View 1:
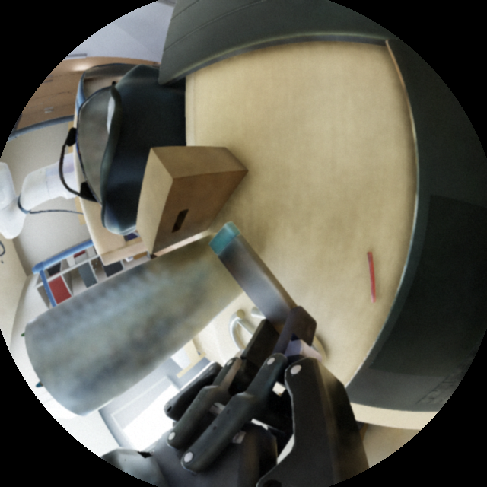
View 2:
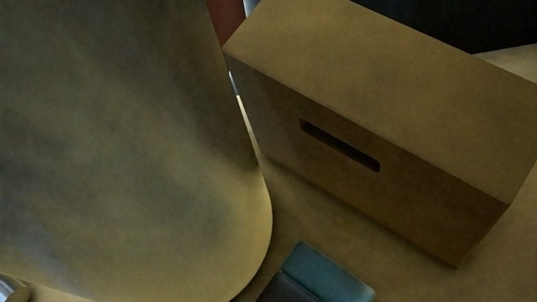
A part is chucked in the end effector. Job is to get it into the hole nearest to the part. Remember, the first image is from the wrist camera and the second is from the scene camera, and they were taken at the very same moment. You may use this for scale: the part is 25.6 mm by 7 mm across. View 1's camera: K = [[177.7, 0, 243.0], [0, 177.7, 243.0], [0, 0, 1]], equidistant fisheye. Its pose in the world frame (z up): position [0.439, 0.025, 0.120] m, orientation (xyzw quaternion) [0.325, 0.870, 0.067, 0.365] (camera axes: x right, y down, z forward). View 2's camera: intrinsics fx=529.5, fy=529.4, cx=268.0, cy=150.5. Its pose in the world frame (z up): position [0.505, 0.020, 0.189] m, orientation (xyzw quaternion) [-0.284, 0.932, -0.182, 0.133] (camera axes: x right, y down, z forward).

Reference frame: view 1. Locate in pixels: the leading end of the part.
[219, 232]
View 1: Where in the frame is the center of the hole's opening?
[179, 221]
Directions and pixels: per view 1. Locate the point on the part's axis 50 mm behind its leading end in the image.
[263, 290]
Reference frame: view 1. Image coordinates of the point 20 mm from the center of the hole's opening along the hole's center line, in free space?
[193, 242]
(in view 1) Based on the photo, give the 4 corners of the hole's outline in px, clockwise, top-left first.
[179, 211], [189, 208], [179, 230], [170, 233]
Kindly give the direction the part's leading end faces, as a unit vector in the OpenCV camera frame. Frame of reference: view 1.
[-0.61, -0.78, 0.11]
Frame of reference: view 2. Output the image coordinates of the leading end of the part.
[337, 265]
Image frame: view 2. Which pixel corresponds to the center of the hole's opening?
[338, 145]
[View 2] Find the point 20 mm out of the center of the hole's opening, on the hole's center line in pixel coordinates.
[299, 200]
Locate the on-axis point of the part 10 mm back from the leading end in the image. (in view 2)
[317, 295]
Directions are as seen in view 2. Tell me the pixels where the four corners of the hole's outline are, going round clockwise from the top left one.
[298, 116], [380, 162], [379, 174], [300, 130]
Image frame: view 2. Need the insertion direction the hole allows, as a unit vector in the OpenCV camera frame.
[0.58, -0.77, 0.26]
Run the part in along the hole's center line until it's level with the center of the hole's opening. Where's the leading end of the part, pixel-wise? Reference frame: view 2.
[388, 187]
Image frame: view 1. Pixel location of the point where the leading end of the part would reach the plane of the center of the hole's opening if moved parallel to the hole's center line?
[197, 203]
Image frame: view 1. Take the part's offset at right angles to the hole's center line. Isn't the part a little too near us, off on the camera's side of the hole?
Yes
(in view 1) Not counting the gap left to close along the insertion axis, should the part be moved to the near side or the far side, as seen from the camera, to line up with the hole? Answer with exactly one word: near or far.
far
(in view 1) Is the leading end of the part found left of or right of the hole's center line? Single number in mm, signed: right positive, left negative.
18.6
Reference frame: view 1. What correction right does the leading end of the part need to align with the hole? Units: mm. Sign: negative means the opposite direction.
-18.6
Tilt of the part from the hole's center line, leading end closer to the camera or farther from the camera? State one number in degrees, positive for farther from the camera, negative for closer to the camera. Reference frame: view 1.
-1
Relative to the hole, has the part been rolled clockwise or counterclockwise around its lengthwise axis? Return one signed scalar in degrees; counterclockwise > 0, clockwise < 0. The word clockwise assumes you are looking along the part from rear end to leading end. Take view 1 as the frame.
-6
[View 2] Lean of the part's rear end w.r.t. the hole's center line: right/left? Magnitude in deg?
left, 1°
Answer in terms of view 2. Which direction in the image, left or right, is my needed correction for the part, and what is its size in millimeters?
Left, 18.8 mm
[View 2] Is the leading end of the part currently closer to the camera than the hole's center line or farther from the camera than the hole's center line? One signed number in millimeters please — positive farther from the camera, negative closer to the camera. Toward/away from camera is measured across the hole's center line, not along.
6.5
